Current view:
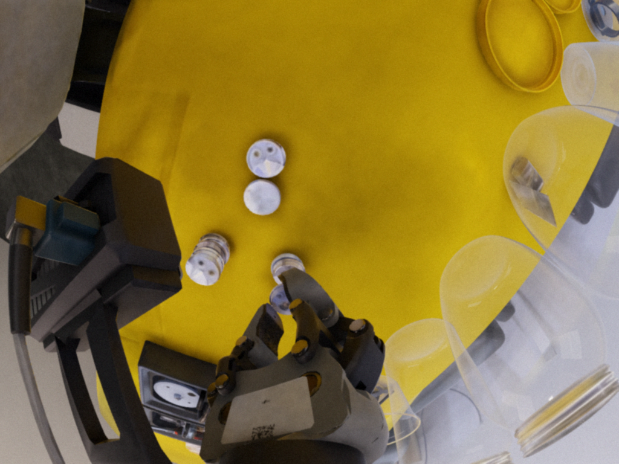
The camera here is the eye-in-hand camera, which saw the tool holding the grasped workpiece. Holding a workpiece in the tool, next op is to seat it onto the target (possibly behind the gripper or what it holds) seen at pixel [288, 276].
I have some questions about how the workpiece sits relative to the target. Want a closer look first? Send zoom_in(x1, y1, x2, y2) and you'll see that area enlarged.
zoom_in(240, 240, 340, 340)
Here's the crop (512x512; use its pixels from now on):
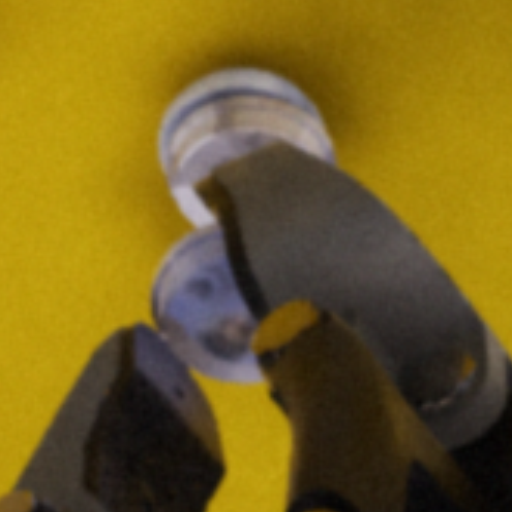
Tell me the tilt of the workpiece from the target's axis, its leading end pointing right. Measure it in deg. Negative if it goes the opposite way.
-3
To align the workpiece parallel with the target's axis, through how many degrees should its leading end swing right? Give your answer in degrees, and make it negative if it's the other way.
+3
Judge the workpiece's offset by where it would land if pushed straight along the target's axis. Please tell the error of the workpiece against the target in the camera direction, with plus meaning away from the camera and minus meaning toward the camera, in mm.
+1.7 mm
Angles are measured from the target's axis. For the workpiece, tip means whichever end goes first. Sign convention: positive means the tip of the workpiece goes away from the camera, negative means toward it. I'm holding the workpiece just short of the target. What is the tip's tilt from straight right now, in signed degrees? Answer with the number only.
5
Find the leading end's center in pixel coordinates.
(244, 291)
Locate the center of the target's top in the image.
(250, 188)
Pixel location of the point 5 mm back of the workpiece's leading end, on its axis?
(246, 313)
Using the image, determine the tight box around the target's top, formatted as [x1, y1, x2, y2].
[173, 126, 327, 246]
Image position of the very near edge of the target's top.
(253, 125)
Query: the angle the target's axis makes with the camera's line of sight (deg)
38°
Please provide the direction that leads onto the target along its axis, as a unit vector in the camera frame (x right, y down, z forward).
[-0.03, -0.49, 0.87]
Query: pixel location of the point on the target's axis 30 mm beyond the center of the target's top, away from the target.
(244, 325)
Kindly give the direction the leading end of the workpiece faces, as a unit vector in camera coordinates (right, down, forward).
[-0.10, -0.41, 0.91]
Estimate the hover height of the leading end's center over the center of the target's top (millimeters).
21.3 mm
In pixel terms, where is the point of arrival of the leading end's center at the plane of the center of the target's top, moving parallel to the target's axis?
(249, 197)
